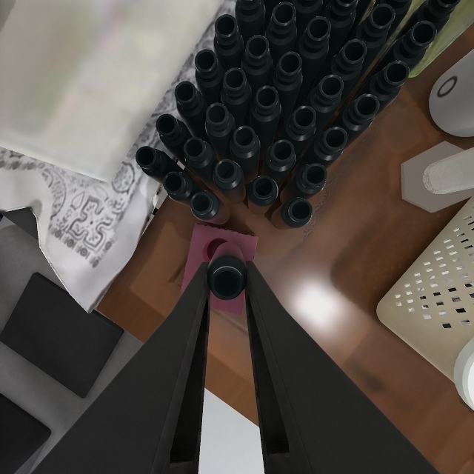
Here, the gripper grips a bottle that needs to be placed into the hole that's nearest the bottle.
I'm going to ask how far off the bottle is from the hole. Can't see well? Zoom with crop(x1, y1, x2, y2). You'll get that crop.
crop(180, 210, 280, 310)
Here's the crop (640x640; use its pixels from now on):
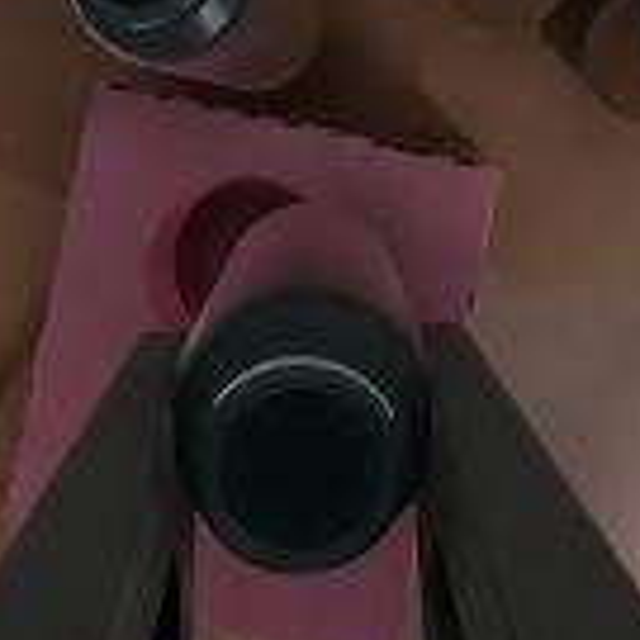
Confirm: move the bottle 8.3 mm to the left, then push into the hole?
No. Swing the bottle's tail end 6 degrees to the left and 3 degrees toward the top of the picture, pivoting on its leading end. Then make that move, and slide it straight in.
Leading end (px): (311, 285)
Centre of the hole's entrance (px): (242, 276)
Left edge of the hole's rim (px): (144, 275)
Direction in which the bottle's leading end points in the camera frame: [-0.04, -0.07, 1.00]
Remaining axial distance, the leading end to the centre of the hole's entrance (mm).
Unclear from nearly end-on: probably 0 to 11 mm. A look from the side would settle it.
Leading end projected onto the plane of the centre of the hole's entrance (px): (314, 282)
